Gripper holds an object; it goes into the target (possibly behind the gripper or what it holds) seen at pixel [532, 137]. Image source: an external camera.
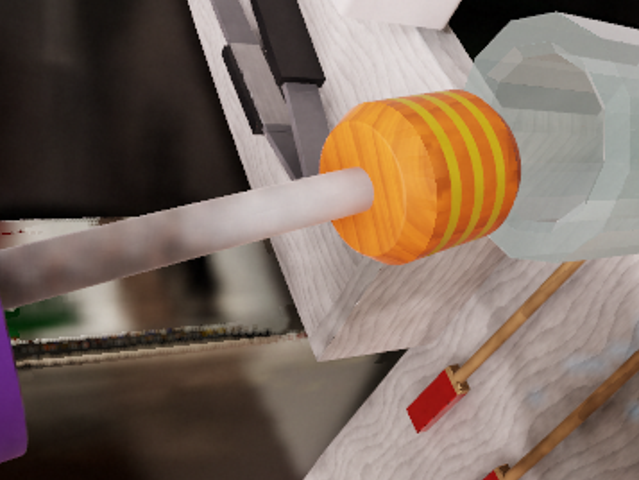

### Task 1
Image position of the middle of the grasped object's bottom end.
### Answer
(475, 161)
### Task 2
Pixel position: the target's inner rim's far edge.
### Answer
(472, 136)
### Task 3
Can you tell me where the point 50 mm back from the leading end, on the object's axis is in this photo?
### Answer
(222, 223)
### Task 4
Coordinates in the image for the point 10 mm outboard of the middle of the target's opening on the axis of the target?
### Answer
(492, 135)
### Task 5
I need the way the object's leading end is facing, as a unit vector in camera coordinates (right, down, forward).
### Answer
[0.68, -0.20, 0.71]
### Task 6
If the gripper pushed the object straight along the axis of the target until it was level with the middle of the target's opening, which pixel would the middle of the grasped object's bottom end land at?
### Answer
(530, 162)
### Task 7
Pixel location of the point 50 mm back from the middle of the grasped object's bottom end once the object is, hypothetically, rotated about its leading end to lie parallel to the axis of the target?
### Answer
(202, 158)
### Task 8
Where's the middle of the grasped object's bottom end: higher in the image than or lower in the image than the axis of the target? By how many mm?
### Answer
Lower, 4.6 mm
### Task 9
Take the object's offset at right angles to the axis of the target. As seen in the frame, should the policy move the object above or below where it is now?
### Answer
Above
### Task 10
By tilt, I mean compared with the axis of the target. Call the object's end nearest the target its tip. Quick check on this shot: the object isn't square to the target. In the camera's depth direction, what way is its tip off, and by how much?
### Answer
Away from the camera, 6.2°
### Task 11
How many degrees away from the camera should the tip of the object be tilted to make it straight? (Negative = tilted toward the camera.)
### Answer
-6.2°
